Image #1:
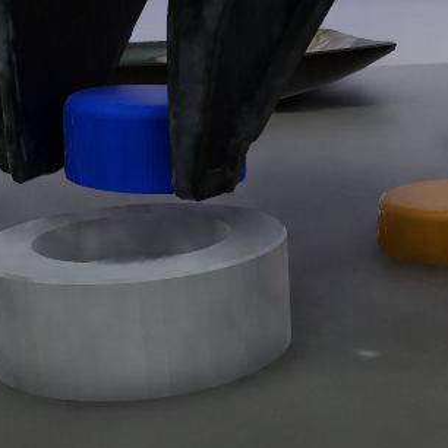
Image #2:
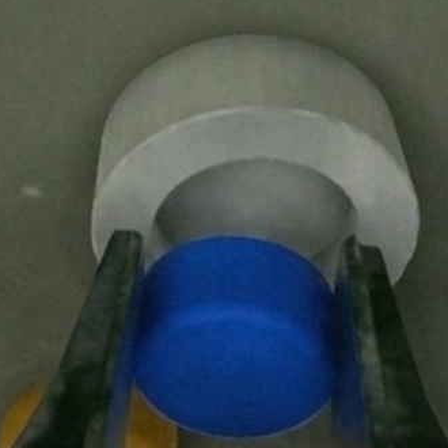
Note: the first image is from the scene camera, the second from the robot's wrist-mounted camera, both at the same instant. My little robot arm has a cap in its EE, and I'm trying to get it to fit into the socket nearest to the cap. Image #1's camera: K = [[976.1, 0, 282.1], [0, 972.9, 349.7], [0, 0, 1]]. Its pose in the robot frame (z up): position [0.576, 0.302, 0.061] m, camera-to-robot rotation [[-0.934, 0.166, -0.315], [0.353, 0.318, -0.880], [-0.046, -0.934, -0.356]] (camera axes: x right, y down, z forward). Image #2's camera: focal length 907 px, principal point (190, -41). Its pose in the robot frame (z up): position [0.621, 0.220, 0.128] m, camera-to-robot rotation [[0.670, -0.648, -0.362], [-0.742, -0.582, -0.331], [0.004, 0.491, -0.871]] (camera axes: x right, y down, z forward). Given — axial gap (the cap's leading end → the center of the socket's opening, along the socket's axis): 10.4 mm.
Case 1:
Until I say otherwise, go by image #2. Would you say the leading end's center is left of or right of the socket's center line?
left
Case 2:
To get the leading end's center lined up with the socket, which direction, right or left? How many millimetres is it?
right, 3.9 mm
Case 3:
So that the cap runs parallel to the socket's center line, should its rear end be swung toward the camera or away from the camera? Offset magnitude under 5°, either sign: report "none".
none
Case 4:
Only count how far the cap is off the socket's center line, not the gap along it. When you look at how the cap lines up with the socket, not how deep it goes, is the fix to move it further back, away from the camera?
No
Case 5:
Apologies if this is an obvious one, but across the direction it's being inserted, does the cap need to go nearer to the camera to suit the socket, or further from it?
nearer
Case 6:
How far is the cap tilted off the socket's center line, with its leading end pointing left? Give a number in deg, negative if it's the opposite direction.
-4
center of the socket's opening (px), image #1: (132, 235)
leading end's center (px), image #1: (156, 174)
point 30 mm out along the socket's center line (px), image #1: (114, 59)
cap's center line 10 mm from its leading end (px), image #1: (155, 115)
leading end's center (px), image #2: (235, 305)
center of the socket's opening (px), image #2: (255, 237)
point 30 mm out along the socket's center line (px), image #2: (269, 403)
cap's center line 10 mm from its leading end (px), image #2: (233, 361)
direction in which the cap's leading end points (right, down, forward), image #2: [0.07, -0.50, 0.86]
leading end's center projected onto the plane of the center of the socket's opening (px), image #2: (232, 254)
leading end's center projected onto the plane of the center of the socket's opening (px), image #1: (162, 232)
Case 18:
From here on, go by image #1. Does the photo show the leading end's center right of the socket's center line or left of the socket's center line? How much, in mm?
right, 5.3 mm
